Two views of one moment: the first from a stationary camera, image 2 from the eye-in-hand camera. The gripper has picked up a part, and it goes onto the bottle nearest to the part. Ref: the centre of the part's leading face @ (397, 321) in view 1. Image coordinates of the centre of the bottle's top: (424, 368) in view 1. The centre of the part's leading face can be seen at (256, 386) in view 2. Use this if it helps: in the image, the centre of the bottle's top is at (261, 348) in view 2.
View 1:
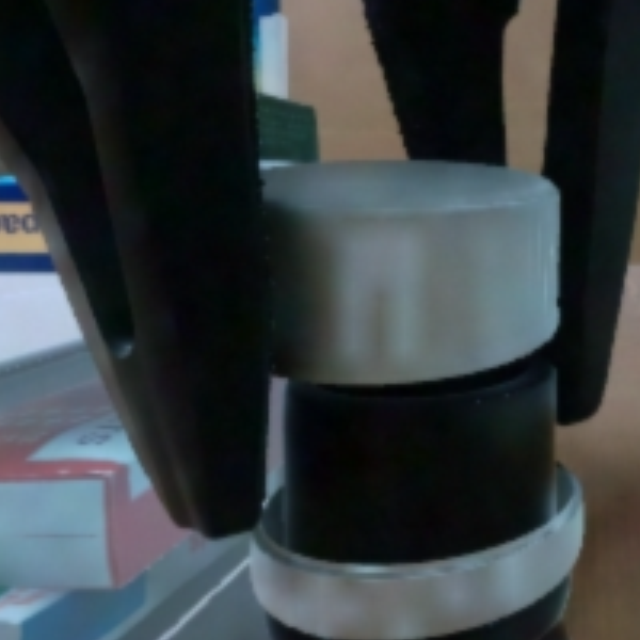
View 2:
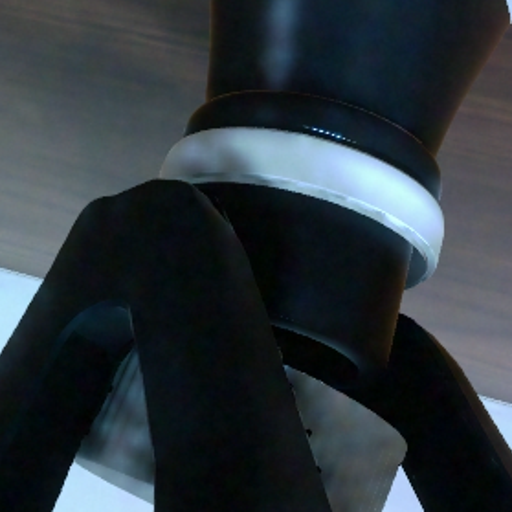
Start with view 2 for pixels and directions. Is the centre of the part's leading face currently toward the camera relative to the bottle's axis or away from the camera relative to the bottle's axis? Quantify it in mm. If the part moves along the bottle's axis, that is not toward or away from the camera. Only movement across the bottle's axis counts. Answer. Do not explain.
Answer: Toward, 2.7 mm
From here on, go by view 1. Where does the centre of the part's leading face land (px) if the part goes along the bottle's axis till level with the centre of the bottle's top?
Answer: (397, 367)
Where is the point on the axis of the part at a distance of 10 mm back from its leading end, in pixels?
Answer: (397, 218)
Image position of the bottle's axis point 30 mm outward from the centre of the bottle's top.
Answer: (423, 52)
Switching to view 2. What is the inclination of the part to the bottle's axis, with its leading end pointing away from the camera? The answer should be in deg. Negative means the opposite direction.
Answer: -2
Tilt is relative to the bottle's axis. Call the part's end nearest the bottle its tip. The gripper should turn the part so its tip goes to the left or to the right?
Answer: So the tip goes to the left.
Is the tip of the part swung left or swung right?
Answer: It's swung right.
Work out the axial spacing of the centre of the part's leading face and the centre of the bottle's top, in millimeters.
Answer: 4.4 mm
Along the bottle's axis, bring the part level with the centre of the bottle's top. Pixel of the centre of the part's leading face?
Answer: (267, 343)
